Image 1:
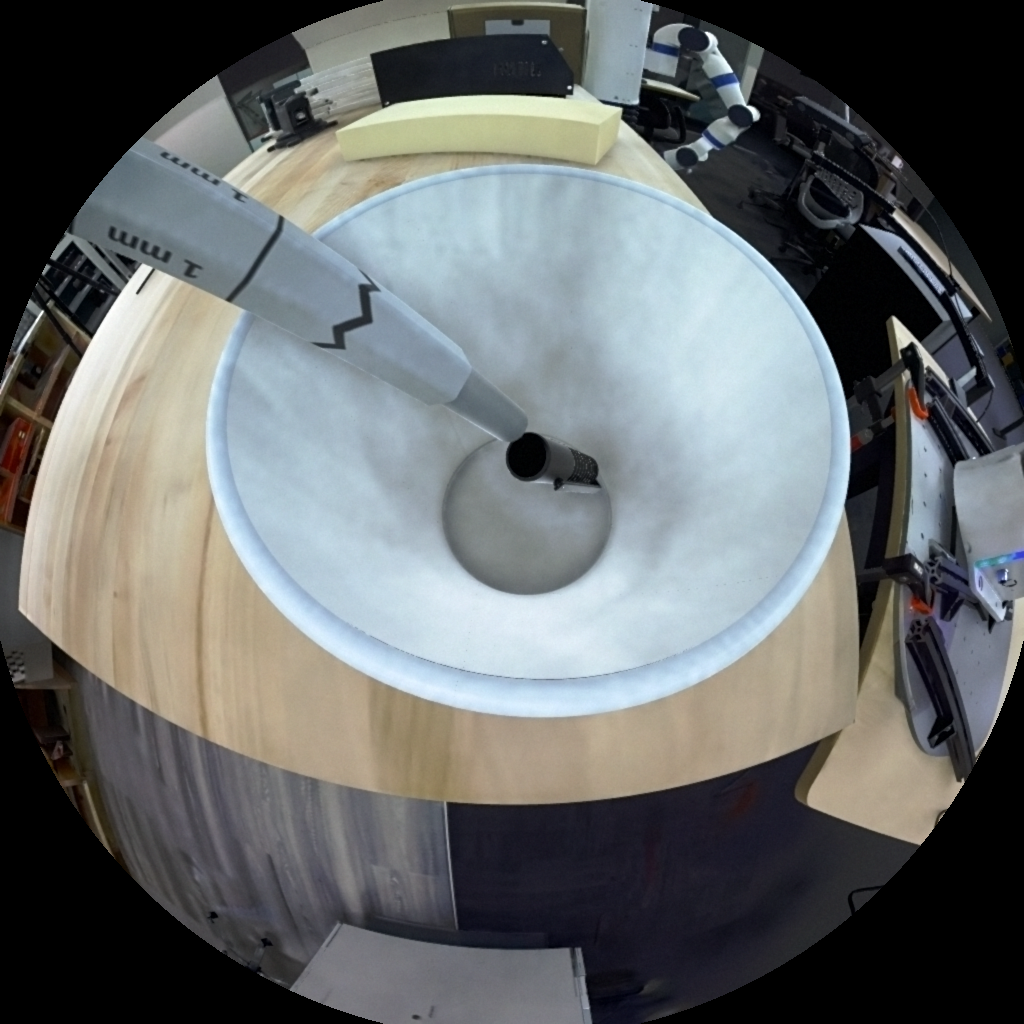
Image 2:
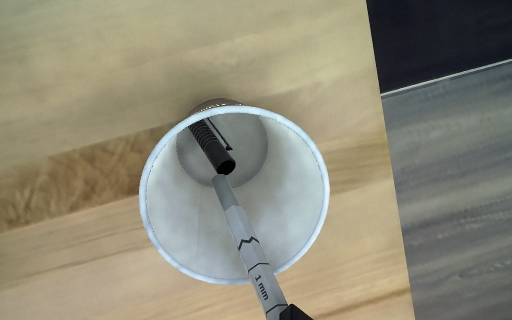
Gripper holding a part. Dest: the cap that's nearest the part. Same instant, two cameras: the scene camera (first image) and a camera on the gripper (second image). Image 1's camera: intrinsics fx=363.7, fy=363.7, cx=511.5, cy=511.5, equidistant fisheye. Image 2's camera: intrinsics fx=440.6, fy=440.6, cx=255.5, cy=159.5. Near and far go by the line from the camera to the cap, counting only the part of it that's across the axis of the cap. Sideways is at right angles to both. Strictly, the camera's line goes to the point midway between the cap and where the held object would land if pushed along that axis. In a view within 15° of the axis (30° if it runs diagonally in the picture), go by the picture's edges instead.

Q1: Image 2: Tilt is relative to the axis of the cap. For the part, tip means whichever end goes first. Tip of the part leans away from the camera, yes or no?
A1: Yes
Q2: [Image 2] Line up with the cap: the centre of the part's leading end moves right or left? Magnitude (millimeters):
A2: right, 7.3 mm
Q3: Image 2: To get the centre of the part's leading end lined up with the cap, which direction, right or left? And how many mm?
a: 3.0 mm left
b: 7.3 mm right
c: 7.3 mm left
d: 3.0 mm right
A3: b
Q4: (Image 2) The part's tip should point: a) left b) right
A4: a
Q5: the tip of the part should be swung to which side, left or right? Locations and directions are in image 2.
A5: left
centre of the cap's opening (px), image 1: (526, 456)
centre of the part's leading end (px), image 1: (510, 424)
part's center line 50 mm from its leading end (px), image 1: (343, 311)
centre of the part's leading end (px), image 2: (219, 180)
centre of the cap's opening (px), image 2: (226, 167)
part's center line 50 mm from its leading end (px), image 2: (248, 246)
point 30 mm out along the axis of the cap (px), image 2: (250, 202)
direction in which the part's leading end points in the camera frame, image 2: [-0.34, -0.61, 0.72]
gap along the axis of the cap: 5.5 mm
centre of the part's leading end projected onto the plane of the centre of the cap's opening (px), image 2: (215, 173)
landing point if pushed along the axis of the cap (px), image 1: (521, 428)
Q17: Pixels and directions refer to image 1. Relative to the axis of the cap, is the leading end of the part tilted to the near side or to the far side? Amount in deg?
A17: 0°
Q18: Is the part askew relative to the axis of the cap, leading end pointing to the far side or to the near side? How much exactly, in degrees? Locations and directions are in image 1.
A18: 0°
